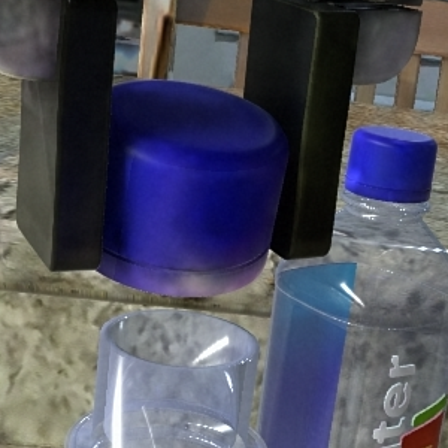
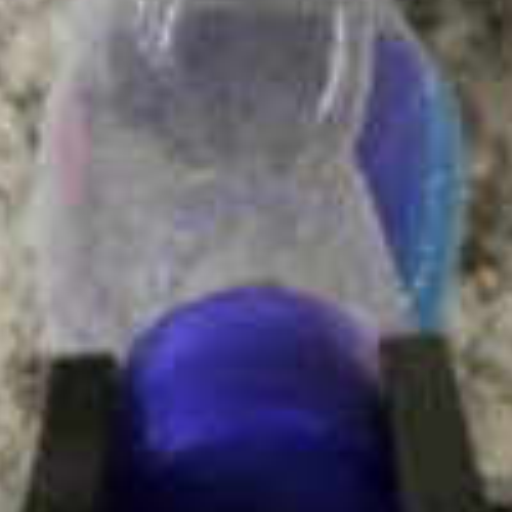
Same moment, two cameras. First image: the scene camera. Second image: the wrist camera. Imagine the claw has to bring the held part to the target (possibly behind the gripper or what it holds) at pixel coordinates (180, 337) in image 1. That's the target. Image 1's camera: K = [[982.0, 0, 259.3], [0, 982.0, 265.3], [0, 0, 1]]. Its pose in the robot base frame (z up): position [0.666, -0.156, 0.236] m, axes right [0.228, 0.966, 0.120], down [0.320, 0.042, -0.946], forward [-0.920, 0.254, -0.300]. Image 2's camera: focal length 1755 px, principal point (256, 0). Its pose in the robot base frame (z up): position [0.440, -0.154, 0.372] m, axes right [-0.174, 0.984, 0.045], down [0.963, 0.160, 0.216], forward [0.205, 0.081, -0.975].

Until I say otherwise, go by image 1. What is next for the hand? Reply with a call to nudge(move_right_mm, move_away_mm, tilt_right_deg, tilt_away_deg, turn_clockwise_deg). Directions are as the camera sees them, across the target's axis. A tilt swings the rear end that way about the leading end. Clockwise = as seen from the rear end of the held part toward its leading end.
nudge(3.4, -1.4, -4, 13, 0)
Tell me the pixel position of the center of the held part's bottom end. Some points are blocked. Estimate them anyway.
(168, 242)
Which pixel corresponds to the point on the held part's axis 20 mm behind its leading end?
(189, 123)
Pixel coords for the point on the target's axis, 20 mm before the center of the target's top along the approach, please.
(193, 216)
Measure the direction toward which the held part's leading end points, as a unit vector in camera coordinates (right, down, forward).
[-0.20, 0.84, 0.50]
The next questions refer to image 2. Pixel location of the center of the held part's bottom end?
(254, 400)
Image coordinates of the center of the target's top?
(271, 364)
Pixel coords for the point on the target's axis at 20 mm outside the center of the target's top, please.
(281, 441)
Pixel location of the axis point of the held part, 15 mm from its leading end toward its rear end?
(258, 494)
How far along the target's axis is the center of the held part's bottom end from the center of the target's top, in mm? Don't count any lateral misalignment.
15.1 mm
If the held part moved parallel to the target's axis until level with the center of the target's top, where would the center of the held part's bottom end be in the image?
(248, 345)
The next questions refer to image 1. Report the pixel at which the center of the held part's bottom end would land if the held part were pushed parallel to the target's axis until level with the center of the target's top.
(159, 332)
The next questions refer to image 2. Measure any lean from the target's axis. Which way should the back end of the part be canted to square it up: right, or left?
It should be canted right.
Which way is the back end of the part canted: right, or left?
It's canted left.
